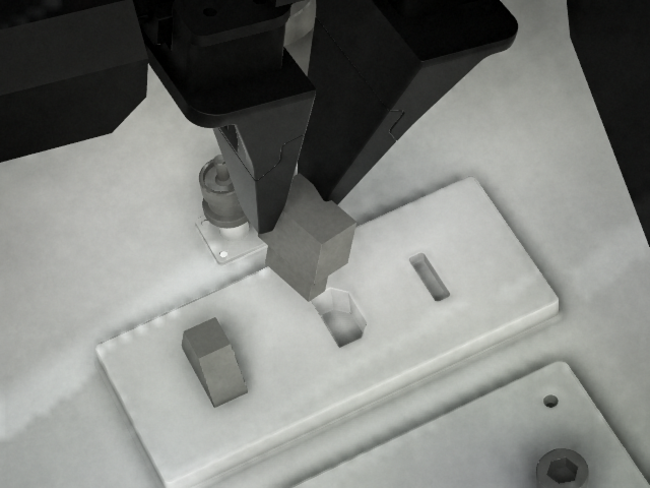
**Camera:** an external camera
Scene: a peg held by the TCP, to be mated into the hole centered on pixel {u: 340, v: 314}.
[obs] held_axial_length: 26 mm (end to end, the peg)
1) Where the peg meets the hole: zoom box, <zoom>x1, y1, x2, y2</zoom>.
<zoom>150, 140, 450, 440</zoom>
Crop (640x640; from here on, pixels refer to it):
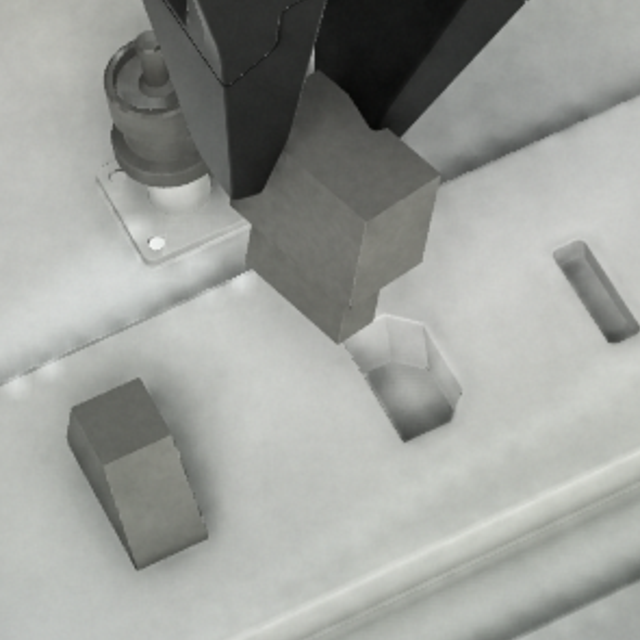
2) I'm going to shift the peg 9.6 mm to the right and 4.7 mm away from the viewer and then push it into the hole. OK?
Not yet. Swing the peg's top 13 degrees to the left and 4 degrees toward the viewer, pivoting on its leading end. Then make that move, and push it straight in.
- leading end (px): [314, 287]
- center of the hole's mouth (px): [406, 370]
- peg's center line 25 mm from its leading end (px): [341, 149]
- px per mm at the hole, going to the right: 7.9
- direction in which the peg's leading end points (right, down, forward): [-0.13, 0.66, 0.74]
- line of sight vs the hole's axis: 34 degrees
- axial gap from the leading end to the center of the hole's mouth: 27.8 mm
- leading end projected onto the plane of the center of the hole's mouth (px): [336, 413]
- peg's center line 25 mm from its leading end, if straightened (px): [294, 166]
